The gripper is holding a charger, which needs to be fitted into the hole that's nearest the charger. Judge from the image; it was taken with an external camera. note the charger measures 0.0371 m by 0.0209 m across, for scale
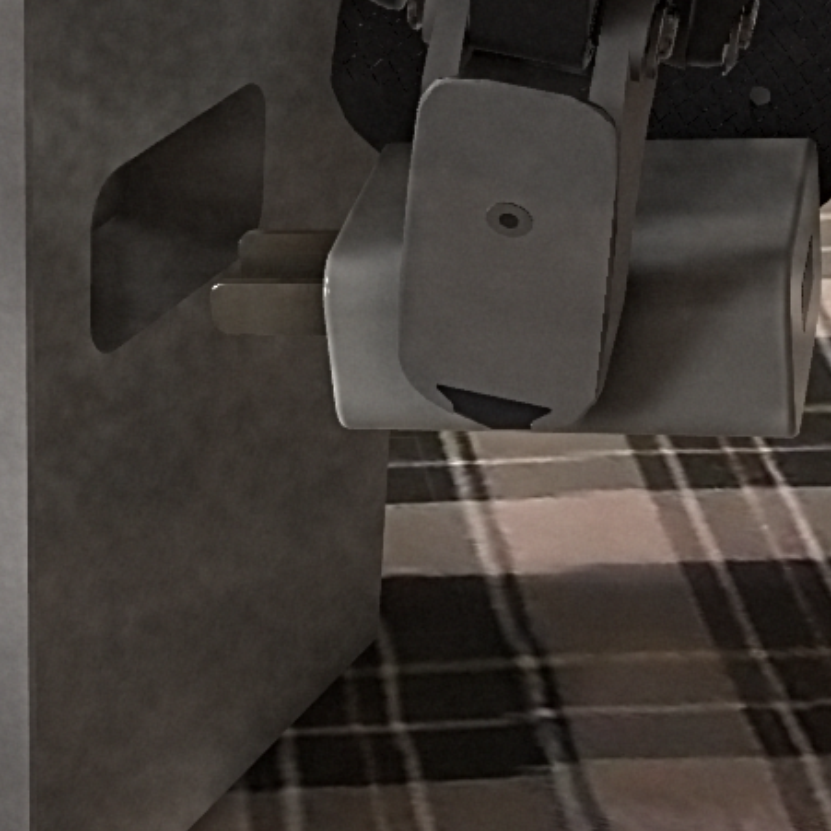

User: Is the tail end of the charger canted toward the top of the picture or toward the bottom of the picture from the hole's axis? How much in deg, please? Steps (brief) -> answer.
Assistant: Leading end at (226, 281)
50 mm back along its center line: (675, 282)
If it were straight, that would be at (641, 398)
The difference has a component of 121.6 px toward the top of the picture
At about 9.47 px/mm, that's 121.6 / 9.47 = 12.8 mm
Its tail end leans asin(12.8 / 50) = 15° that way, so its leading end points toward the bottom of the picture
So: 15° up

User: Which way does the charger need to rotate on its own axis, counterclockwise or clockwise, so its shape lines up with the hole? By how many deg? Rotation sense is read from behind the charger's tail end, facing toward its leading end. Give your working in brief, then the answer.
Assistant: Across its leading end, its midline runs from (223, 256) to (230, 305)
Matched to the hole, that would run from (223, 255) to (229, 306)
So it's rolled about 2° counterclockwise
So: 2° clockwise

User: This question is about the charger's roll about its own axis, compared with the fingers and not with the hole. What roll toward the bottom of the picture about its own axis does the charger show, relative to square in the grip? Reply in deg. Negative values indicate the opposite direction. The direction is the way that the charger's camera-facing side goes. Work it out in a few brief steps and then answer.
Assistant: Across its leading end, its midline runs from (223, 256) to (230, 305)
Square in the fingers, that would run from (223, 255) to (230, 306)
So it's rolled about 1° toward the bottom of the picture
So: 1

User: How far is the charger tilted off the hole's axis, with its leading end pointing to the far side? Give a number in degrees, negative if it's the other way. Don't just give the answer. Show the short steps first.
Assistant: If it were straight, the charger would be seen about 64° from end-on
It's seen about 74° from end-on
Its tail end leans 74 - 64 = 10° to the far side, so its leading end points to the near side
So: -10

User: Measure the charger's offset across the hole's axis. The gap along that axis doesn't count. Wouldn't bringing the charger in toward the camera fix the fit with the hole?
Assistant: No

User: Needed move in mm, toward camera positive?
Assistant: -2.0 mm
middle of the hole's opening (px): (181, 215)
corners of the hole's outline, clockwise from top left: (90, 185), (267, 70), (261, 241), (90, 368)
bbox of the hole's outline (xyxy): [90, 70, 267, 368]
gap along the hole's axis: 8.8 mm
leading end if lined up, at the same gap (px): (248, 233)
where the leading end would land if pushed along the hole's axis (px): (160, 262)
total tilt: 18°
